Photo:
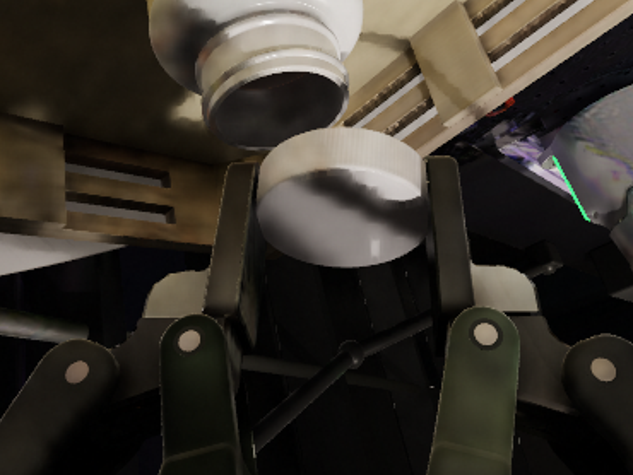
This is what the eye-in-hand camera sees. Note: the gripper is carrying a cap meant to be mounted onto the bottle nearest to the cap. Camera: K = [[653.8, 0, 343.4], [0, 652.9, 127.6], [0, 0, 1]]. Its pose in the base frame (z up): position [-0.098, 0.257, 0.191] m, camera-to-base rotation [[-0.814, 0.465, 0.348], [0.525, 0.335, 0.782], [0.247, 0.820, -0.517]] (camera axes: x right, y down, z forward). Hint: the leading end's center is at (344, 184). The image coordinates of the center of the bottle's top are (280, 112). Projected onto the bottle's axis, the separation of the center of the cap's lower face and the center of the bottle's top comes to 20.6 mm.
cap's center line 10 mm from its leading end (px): (343, 219)
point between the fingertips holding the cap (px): (344, 181)
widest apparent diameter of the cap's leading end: 172 px
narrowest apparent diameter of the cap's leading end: 104 px
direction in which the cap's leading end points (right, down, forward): [0.02, -0.74, 0.67]
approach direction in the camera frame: [-0.25, -0.82, 0.52]
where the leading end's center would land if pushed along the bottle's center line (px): (324, 113)
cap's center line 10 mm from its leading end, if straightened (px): (355, 221)
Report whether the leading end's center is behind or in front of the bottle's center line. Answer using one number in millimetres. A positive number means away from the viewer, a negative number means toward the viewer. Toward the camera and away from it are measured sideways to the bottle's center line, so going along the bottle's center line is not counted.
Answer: 6
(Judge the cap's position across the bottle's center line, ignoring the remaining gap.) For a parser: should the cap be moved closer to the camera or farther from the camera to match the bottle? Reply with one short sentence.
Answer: It should be moved closer to the camera.
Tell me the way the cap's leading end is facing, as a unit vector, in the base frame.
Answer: [-0.13, 0.28, -0.95]
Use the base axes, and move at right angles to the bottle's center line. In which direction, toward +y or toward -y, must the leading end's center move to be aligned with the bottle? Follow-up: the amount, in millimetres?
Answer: -y, 10 mm
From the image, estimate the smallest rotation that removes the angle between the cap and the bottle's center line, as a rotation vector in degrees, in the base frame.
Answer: [-17, -7, 0]
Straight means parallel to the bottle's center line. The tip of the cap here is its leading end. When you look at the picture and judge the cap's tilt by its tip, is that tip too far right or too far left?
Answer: The tip is too far right.
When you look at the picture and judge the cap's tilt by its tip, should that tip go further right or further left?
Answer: The tip should go further left.
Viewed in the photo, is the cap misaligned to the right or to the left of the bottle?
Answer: Right
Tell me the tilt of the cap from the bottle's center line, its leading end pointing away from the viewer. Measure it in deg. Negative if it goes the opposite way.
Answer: 11
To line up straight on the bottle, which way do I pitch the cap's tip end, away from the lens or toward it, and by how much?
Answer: Toward the lens, 11°
